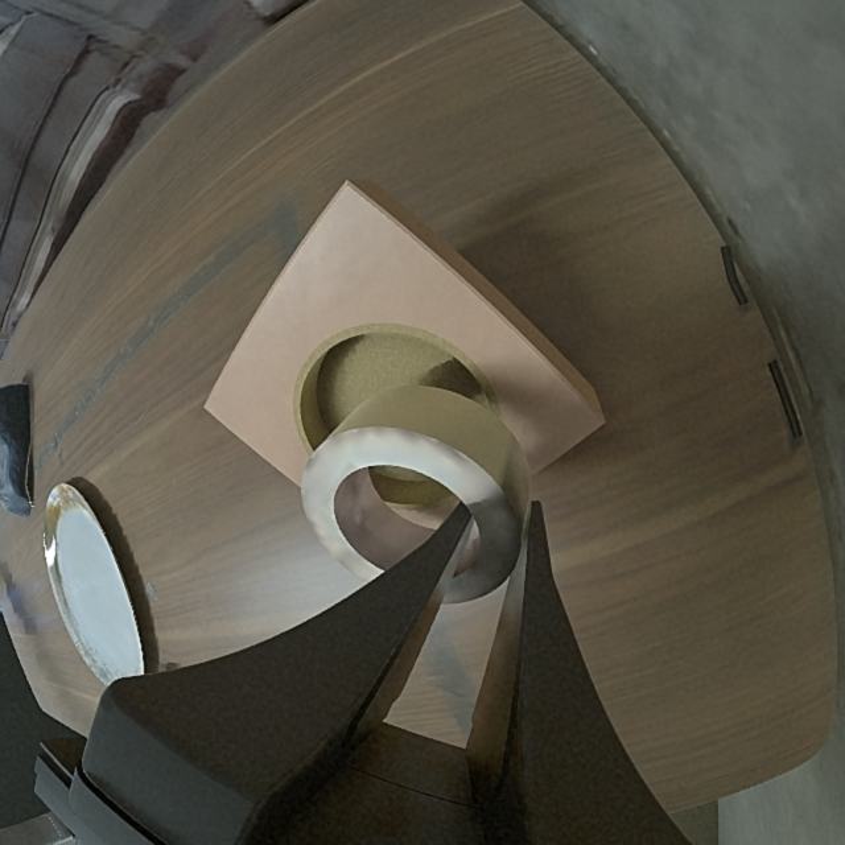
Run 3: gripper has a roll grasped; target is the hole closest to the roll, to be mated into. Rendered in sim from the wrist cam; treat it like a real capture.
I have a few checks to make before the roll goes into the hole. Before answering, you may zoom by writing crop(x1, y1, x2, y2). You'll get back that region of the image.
crop(180, 210, 640, 670)
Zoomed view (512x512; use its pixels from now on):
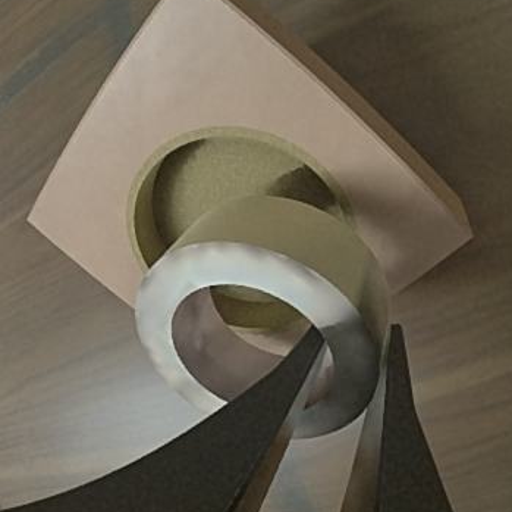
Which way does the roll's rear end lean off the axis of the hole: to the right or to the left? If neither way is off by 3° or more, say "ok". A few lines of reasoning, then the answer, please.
Leading end at (277, 300)
20 mm back along its center line: (256, 341)
If it were straight, that would be at (265, 344)
The difference has a component of 9.5 px to the left
At about 3.61 px/mm, that's 9.5 / 3.61 = 2.6 mm
Its rear end leans asin(2.6 / 20) = 7° that way, so its leading end points to the right
Final answer: left
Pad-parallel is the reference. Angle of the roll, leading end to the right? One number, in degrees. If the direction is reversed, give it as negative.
-1
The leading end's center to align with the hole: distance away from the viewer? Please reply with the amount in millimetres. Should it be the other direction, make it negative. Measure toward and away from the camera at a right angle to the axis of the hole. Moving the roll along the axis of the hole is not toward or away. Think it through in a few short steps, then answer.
Leading end at (277, 300), hole at (236, 243)
Gap along the axis ≈ 14.6 mm
Pushed straight in, it lands at (285, 273)
Its miss has a component of 11.2 px away from the viewer
Scale that way ≈ 2.47 px/mm
Offset = 11.2 / 2.47 = 4.5 mm
Final answer: -4.5
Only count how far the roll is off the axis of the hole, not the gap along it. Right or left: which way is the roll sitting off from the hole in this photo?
right
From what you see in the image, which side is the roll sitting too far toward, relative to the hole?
The right
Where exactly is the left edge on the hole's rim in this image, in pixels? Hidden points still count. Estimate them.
(134, 205)
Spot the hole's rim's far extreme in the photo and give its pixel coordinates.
(212, 320)
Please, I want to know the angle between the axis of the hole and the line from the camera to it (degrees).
35°
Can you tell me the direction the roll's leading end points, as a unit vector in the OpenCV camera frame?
[0.31, -0.47, 0.83]
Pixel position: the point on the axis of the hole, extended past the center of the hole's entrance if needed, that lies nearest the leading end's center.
(224, 268)
